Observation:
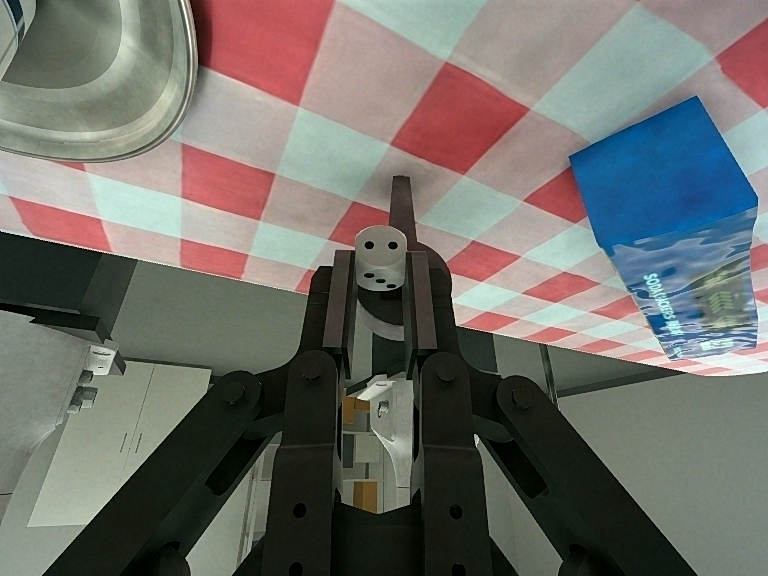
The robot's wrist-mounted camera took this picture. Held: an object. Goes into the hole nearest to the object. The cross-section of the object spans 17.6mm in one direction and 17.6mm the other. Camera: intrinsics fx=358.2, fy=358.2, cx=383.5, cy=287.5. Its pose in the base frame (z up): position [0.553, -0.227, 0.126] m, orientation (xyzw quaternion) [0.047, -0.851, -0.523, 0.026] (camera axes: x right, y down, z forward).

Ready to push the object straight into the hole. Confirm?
Not yet. Shift the object 9.2 mm right and 3.1 mm farther from the camera. Then guide it straight in.
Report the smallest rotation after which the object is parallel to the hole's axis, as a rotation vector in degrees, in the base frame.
[0, 0, 0]
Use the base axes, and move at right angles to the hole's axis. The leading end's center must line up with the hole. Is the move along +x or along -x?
-x
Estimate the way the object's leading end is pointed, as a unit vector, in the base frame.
[-0.08, 1.00, 0.00]
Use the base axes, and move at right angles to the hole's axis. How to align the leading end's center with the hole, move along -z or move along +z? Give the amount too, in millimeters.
2.2 mm -z
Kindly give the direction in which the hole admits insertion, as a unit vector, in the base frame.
[-0.07, 1.00, 0.00]
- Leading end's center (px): x=380, y=271
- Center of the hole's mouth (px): x=402, y=279
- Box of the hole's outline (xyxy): [379, 259, 426, 300]
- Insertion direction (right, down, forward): [-0.03, 0.45, 0.89]
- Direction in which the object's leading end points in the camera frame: [-0.03, 0.45, 0.89]
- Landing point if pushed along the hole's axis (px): x=379, y=284
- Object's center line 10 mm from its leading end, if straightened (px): x=380, y=257
